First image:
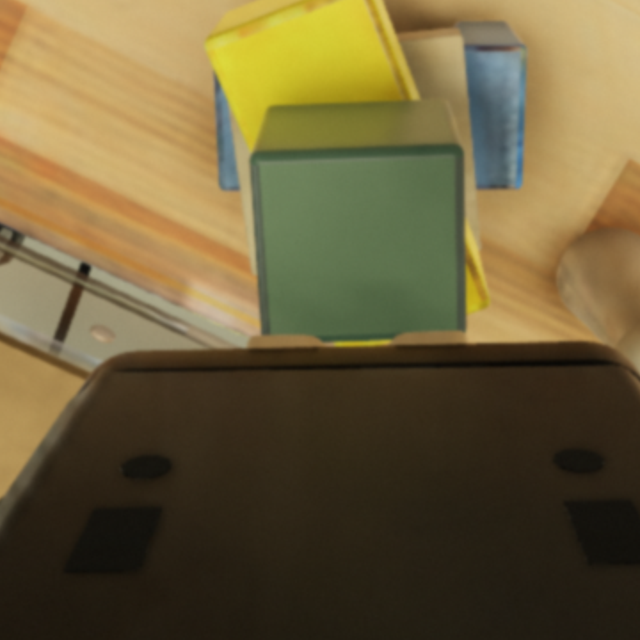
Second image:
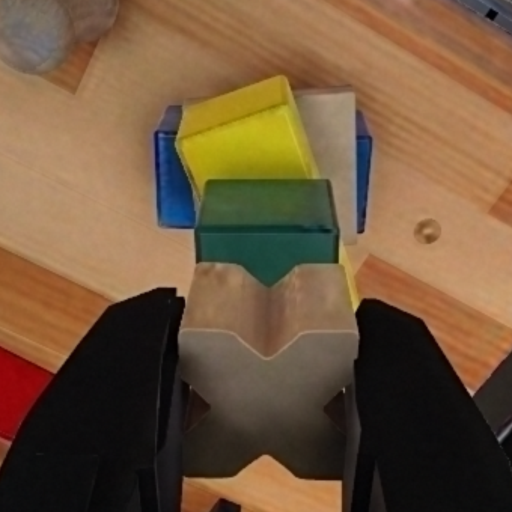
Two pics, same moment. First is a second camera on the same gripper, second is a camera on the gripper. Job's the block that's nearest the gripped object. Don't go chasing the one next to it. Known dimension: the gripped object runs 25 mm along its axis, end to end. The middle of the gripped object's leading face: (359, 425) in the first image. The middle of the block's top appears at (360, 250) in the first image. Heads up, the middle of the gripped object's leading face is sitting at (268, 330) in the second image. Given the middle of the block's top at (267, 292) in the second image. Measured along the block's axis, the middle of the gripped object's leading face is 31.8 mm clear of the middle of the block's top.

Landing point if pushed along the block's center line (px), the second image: (268, 250)
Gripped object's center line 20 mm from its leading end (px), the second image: (266, 391)

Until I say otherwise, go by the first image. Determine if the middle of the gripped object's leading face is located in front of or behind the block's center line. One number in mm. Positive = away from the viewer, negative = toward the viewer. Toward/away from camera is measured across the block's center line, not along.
9.7

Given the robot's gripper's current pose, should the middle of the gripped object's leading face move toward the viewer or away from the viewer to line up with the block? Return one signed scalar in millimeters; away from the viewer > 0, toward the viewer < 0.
-9.7
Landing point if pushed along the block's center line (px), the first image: (360, 314)
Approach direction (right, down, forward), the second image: [0.02, -0.48, 0.88]

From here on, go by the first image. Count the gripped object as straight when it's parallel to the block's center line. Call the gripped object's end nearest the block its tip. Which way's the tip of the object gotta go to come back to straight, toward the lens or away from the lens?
Away

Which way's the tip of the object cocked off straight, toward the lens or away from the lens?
Toward
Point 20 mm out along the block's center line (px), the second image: (266, 342)
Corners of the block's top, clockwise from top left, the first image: (247, 154), (465, 146), (467, 341), (261, 348)

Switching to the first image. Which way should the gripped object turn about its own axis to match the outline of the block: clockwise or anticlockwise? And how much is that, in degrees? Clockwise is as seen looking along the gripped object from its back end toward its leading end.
Anticlockwise, 1°
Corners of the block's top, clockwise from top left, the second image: (192, 228), (340, 228), (335, 351), (199, 350)
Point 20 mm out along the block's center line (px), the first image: (360, 307)
